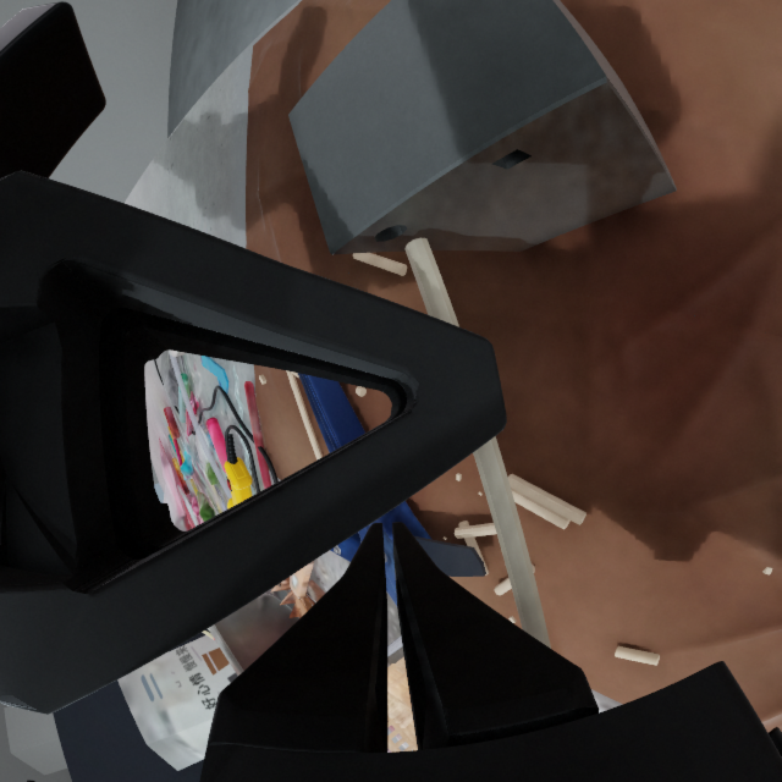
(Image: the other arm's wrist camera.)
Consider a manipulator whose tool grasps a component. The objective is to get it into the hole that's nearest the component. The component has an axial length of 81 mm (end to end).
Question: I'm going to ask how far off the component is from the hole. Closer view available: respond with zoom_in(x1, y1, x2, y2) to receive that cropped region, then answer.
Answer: zoom_in(330, 180, 490, 340)
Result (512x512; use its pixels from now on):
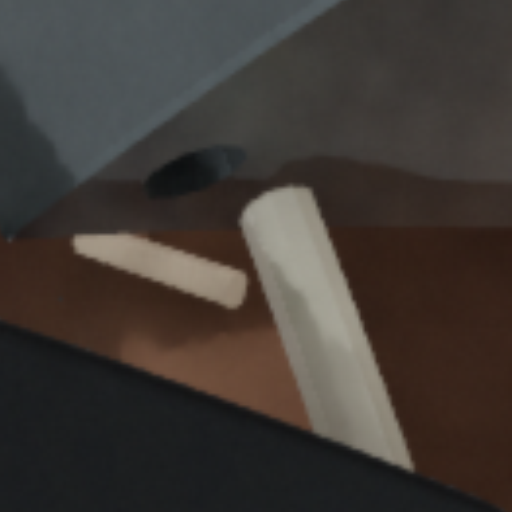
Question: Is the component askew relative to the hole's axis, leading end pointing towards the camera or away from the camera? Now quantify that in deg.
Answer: away, 8 degrees
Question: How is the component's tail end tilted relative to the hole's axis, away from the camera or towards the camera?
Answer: towards
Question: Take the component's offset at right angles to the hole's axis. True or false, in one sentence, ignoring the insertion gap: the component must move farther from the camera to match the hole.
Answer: False, it must not move farther from the camera.
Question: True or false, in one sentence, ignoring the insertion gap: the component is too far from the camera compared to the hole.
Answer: True, it is too far from the camera.
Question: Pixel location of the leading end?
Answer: (274, 205)
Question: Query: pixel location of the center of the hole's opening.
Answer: (194, 172)
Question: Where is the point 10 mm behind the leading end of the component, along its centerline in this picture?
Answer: (335, 371)
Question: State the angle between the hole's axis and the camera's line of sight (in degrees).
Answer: 72 degrees
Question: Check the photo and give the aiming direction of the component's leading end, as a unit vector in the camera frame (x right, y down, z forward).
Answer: [-0.30, -0.95, 0.09]
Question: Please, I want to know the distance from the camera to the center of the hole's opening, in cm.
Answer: 6.9 cm
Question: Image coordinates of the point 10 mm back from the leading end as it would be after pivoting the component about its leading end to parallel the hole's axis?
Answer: (333, 378)
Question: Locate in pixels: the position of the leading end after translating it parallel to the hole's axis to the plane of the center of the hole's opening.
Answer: (260, 163)
